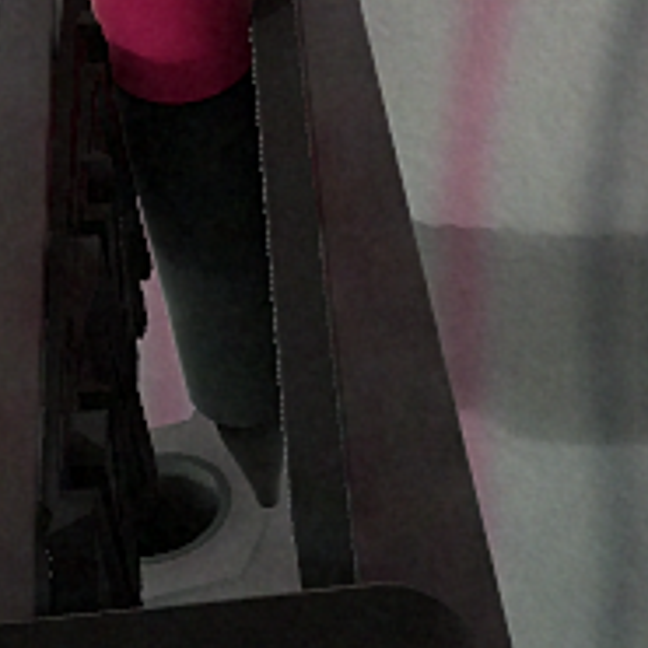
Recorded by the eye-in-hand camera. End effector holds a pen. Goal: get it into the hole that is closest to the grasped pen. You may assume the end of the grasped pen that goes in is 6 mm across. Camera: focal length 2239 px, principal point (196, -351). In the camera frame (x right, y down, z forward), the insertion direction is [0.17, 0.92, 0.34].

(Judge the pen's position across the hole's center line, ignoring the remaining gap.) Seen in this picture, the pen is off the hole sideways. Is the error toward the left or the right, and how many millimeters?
Toward the right, 9.3 mm
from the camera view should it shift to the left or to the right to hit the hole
to the left
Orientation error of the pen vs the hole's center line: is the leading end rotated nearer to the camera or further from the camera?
Further
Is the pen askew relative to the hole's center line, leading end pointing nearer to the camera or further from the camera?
Further
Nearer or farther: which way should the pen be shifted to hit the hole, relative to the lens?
Farther
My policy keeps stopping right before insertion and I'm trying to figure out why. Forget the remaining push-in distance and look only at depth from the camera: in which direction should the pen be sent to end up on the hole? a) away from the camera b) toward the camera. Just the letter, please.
a
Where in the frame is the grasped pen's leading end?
(268, 497)
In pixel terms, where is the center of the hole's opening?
(154, 507)
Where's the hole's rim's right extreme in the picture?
(220, 491)
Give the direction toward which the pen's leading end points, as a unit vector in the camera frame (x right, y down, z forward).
[0.13, 0.80, 0.58]
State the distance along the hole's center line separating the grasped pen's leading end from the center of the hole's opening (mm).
0.7 mm
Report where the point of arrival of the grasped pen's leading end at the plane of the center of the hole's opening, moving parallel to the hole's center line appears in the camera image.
(269, 503)
